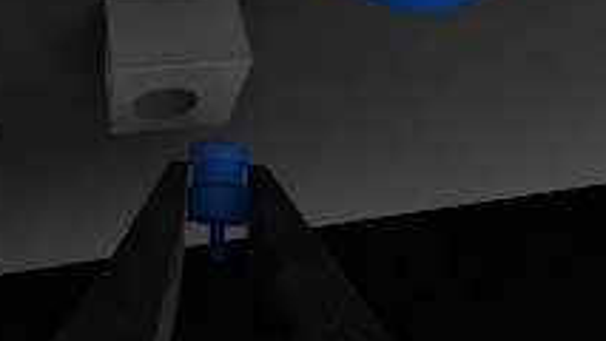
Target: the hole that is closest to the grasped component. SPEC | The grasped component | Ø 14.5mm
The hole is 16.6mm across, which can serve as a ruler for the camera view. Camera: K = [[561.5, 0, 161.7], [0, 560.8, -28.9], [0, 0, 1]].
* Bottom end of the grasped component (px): [218, 148]
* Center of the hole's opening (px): [164, 104]
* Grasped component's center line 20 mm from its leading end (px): [216, 248]
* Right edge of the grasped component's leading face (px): [251, 150]
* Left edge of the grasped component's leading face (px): [185, 147]
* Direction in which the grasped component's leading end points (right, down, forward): [0.07, -0.86, 0.51]
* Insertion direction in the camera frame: [-0.13, -0.77, 0.62]
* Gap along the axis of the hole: 14.4 mm
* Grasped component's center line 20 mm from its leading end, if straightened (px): [237, 245]
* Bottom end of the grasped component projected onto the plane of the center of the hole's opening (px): [206, 90]
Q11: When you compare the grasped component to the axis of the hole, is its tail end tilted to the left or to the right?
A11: Left
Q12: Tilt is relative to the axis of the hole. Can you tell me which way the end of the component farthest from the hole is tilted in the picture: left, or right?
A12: Left
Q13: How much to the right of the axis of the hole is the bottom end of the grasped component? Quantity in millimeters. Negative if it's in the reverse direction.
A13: 10.5
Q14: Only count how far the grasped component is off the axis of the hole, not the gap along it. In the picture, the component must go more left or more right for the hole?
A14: More left
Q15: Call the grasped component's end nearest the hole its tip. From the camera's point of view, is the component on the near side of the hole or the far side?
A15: The near side.
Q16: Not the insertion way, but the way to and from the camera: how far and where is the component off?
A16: 3.8 mm too close to the camera
